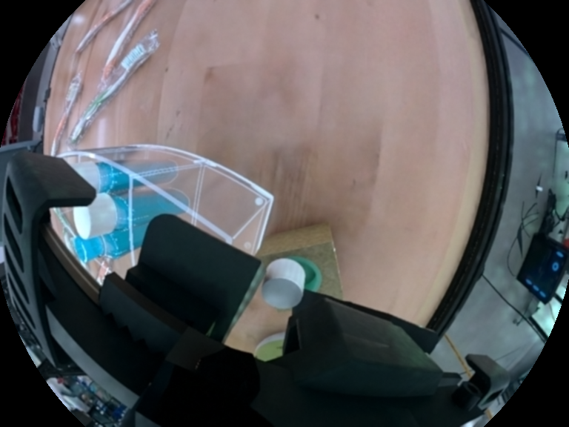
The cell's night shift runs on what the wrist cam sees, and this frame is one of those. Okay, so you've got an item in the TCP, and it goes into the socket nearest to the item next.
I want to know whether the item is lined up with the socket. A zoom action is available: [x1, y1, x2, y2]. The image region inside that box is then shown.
[240, 200, 360, 320]
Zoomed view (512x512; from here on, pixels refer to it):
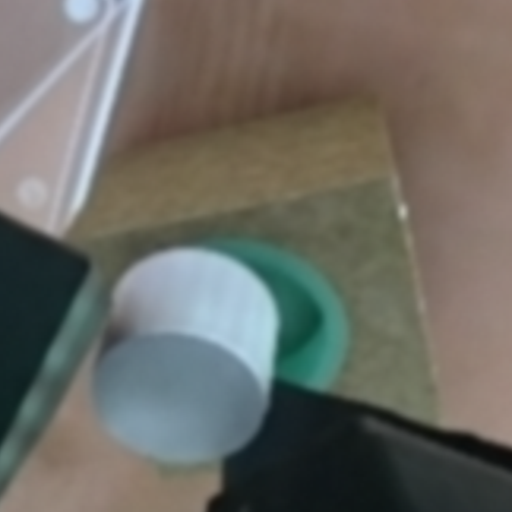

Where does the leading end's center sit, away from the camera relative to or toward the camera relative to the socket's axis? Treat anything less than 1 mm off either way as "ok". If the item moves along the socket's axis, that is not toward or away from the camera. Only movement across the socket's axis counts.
Toward
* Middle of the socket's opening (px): (234,337)
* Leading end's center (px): (193,318)
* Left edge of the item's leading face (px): (112,302)
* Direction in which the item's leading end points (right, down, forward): [0.12, -0.31, 0.94]
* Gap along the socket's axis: 10.0 mm
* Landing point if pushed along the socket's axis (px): (203,281)
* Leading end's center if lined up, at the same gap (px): (227,375)
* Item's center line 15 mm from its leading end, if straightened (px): (177,383)
